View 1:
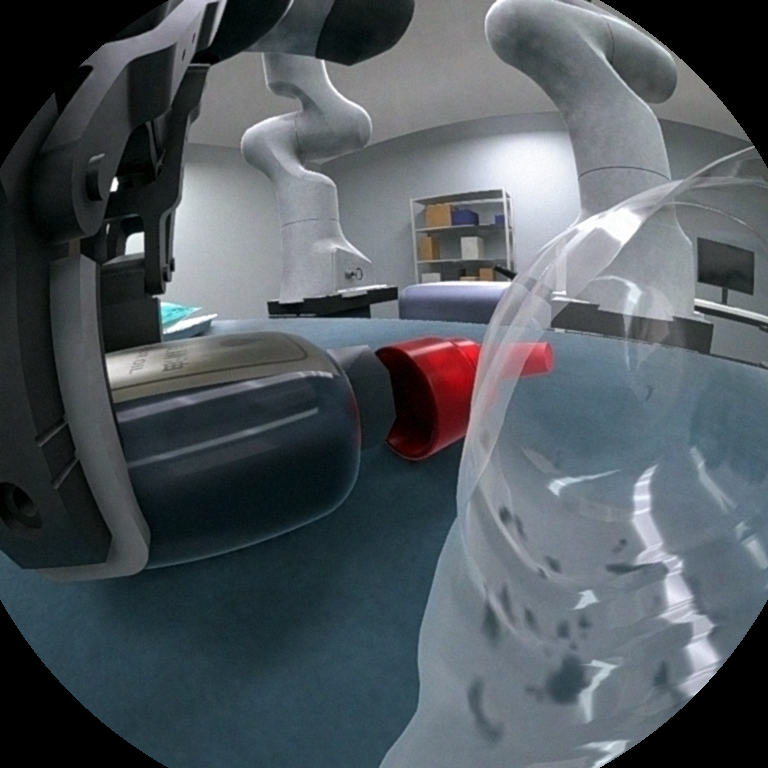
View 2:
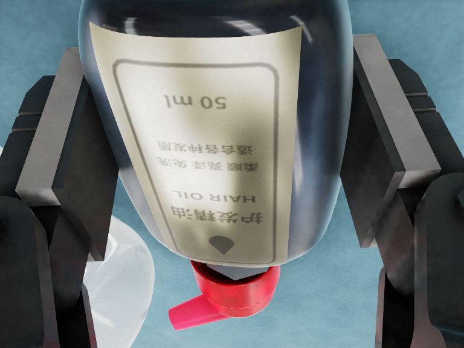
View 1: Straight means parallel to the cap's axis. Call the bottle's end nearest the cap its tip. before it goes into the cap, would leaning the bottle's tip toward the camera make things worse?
no

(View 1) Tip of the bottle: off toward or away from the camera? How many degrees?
Away, 1.5°

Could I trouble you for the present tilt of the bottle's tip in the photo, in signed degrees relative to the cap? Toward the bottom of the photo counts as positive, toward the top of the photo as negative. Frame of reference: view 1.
+5.0°

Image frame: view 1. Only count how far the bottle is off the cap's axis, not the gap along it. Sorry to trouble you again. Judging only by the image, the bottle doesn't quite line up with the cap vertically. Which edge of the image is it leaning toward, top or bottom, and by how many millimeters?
Top, 5.1 mm

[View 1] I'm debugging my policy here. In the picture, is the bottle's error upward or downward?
Upward

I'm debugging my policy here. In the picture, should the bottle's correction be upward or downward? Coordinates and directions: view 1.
Downward
